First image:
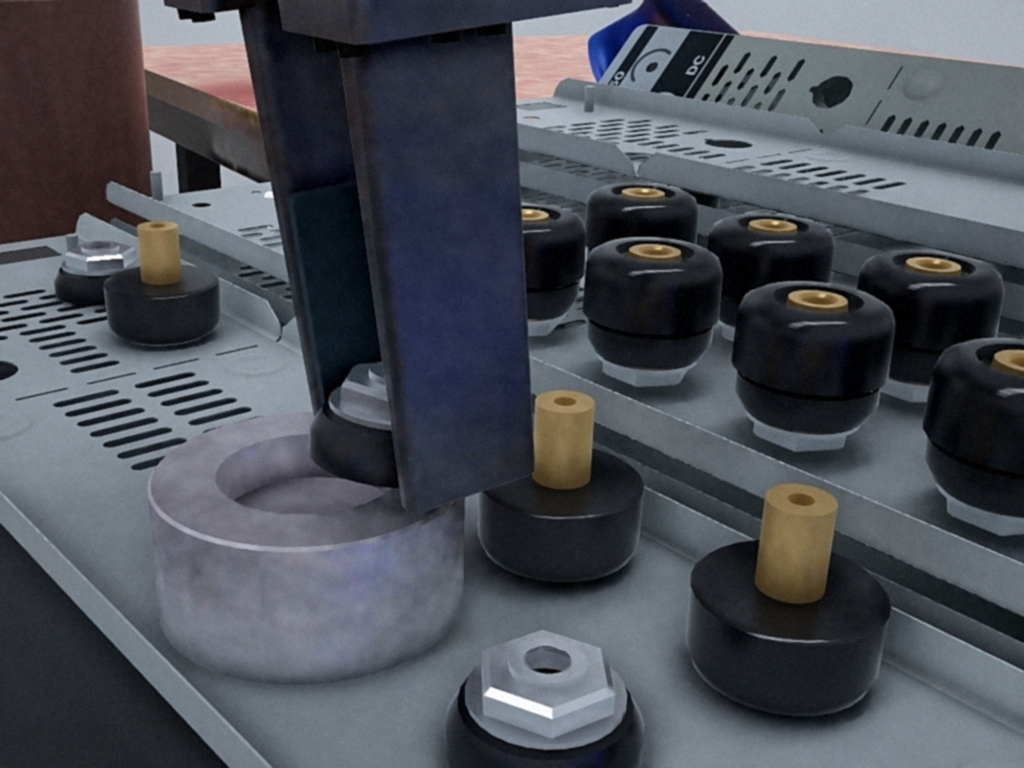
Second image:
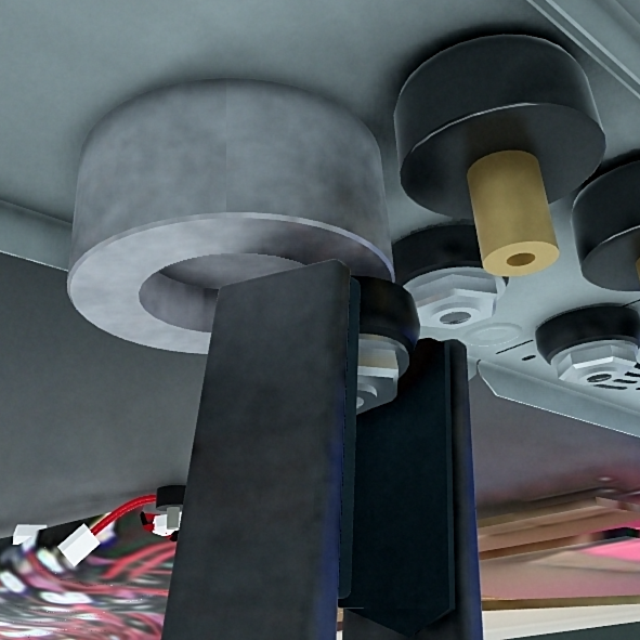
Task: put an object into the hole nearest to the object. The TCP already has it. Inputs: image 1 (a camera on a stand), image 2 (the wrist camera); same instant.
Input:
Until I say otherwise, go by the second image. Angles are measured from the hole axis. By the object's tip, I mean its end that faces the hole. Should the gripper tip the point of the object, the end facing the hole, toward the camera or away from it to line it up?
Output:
Toward the camera
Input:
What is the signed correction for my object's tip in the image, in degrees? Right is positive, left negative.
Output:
4°
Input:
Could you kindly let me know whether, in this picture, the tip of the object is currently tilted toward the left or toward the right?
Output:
The tip is tilted toward the left.
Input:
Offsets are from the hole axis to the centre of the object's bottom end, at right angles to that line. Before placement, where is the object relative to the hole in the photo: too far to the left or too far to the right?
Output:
It's too far to the right.
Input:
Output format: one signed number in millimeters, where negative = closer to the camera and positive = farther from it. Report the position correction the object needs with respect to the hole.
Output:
-0.8
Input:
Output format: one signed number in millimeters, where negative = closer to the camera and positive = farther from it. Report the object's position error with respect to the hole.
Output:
0.8
